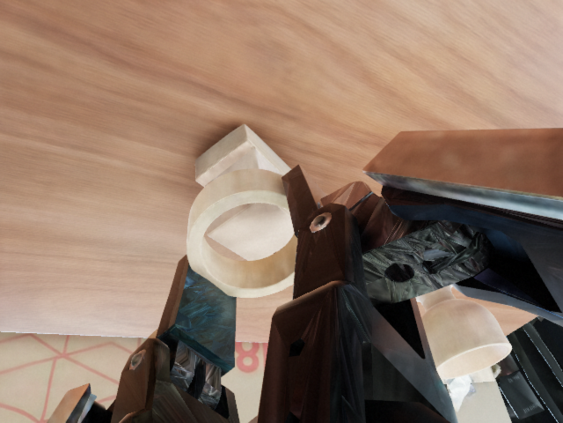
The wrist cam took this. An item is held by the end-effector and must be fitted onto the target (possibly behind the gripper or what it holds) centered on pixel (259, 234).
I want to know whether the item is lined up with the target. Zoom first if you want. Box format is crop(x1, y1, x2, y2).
crop(100, 60, 380, 340)
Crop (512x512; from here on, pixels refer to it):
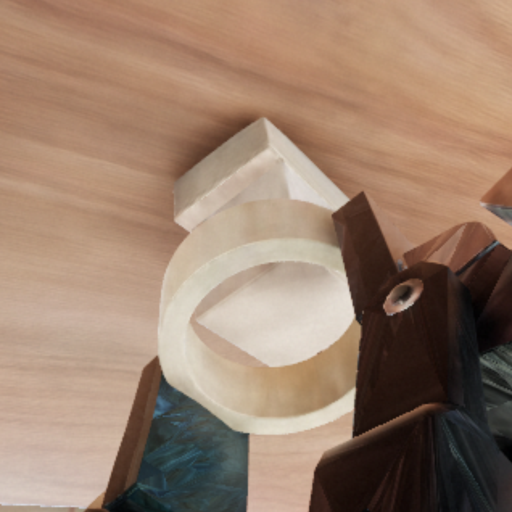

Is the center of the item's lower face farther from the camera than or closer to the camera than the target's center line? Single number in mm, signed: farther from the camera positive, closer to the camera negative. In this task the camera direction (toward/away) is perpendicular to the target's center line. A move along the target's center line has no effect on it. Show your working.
Leading end at (274, 296), target at (290, 318)
Gap along the axis ≈ 7.8 mm
Pushed straight on, it lands at (269, 267)
Its miss has a component of 53.6 px closer to the camera
Scale that way ≈ 3.39 px/mm
Offset = 53.6 / 3.39 = 15.8 mm
Answer: -15.8

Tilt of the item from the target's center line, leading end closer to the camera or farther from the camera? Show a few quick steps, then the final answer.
Leading end at (274, 296)
10 mm back along its center line: (280, 328)
If it were straight, that would be at (281, 337)
The difference has a component of 8.6 px closer to the camera
At about 3.7 px/mm, that's 8.6 / 3.7 = 2.3 mm
Its rear end leans asin(2.3 / 10) = 13° that way, so its leading end points farther from the camera
Answer: farther

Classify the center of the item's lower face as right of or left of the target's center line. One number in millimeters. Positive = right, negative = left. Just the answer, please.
-2.4

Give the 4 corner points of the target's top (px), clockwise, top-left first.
(193, 322), (300, 246), (382, 313), (282, 376)

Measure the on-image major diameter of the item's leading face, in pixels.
220 px

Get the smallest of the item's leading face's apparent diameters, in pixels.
182 px

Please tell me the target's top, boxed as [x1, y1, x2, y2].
[193, 246, 382, 376]

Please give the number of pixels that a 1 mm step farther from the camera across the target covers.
3.1

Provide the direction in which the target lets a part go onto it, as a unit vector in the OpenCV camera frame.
[-0.19, -0.70, 0.69]

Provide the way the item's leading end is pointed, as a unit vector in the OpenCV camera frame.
[-0.17, -0.52, 0.84]
